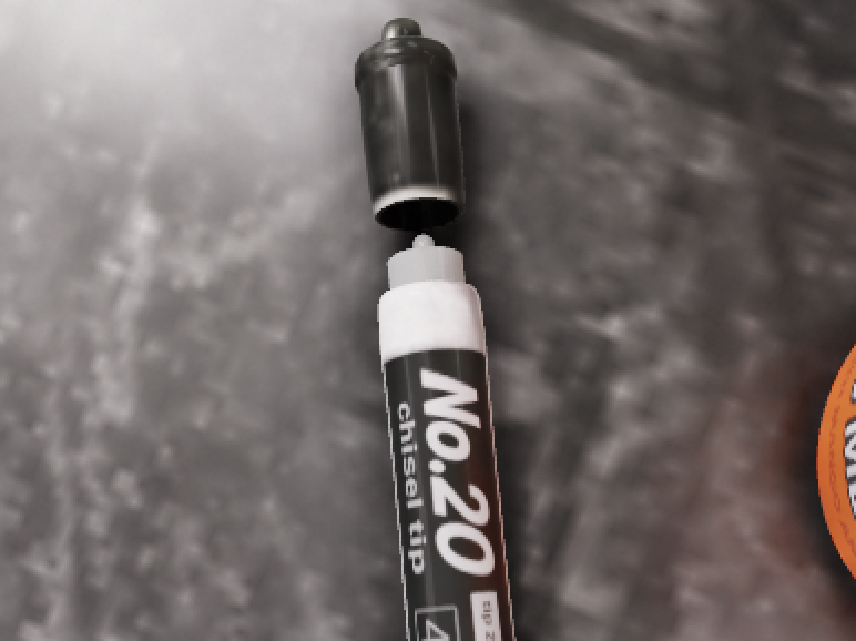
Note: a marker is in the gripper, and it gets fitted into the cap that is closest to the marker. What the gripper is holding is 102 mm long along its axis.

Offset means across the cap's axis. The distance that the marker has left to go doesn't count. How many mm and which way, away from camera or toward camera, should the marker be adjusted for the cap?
2 mm away from the camera.
